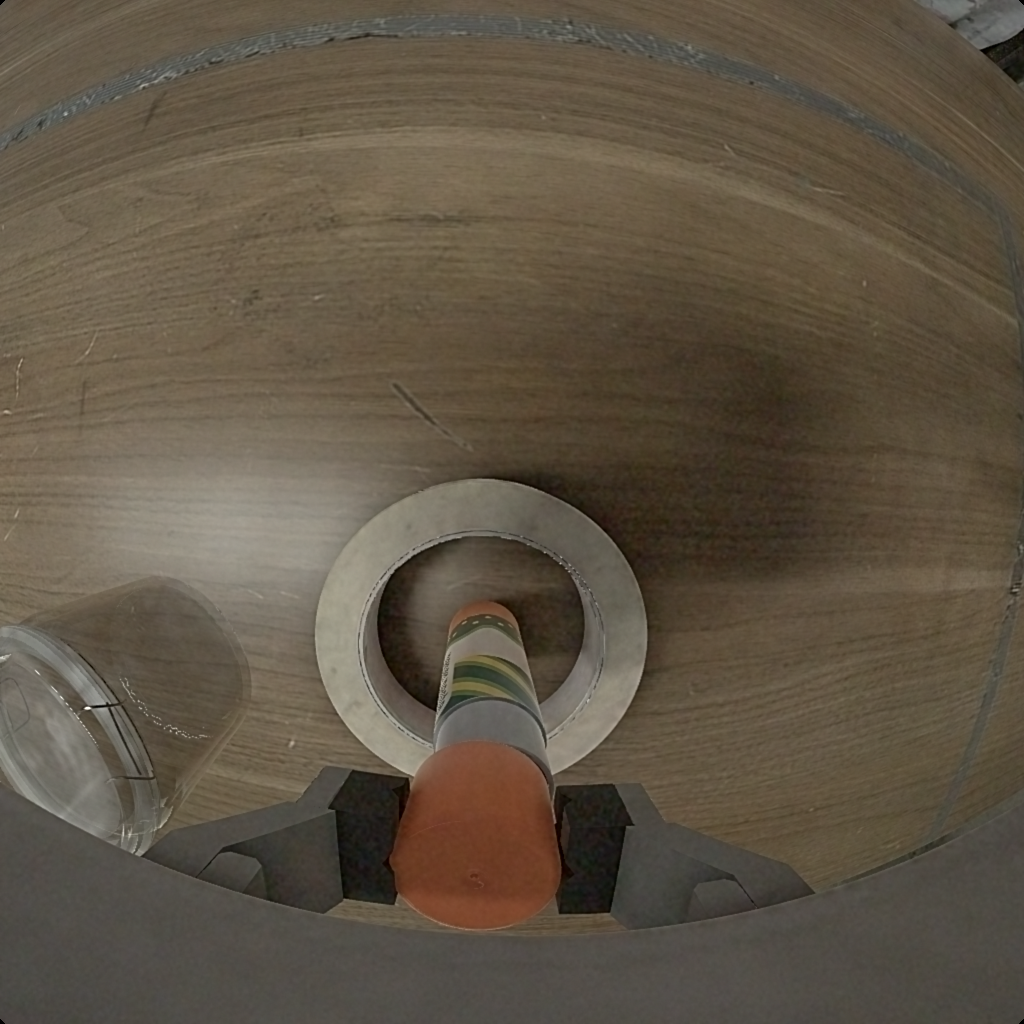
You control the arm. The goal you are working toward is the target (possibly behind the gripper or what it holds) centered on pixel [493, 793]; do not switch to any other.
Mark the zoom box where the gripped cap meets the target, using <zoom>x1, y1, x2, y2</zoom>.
<zoom>330, 680, 590, 940</zoom>
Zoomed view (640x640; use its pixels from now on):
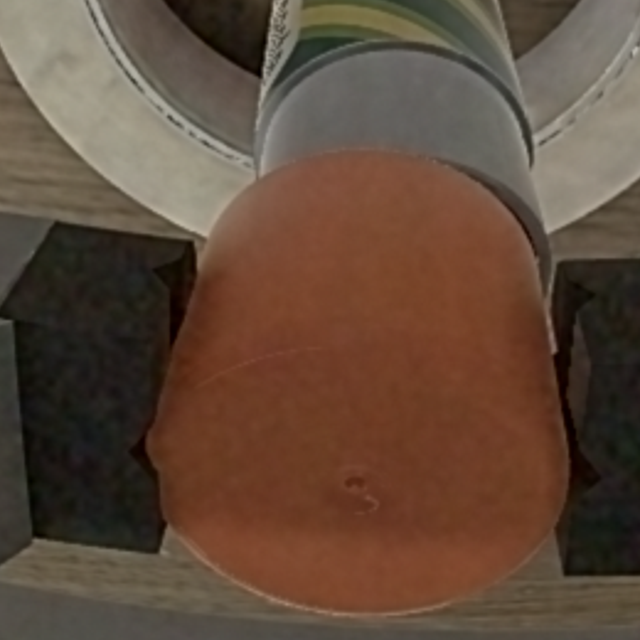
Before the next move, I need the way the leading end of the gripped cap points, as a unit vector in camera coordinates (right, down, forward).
[-0.02, 0.00, 1.00]
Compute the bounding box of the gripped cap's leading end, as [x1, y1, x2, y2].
[201, 147, 539, 418]
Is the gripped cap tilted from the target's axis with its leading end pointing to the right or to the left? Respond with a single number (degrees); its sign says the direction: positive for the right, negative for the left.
3
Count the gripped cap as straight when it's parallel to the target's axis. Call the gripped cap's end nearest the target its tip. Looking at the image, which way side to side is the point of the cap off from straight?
Right
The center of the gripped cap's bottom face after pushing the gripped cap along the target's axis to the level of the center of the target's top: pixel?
(368, 273)
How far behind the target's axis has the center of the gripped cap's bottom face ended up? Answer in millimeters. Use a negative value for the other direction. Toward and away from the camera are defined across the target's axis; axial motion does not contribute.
-0.8
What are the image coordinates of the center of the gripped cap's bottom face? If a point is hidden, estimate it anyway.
(369, 292)
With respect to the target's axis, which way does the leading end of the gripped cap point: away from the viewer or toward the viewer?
Away
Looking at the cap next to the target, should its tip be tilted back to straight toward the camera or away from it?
Its tip should be tilted back toward the camera.
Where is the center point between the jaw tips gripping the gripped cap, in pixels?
(372, 325)
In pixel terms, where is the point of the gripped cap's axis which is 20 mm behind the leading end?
(358, 450)
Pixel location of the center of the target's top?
(401, 280)
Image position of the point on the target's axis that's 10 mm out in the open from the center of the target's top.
(406, 359)
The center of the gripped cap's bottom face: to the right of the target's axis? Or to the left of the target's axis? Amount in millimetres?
Left, 2.6 mm
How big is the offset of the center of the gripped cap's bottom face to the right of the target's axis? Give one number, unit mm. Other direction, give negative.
-2.6
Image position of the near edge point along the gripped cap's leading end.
(363, 147)
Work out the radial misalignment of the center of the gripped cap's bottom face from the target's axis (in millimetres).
2.7 mm
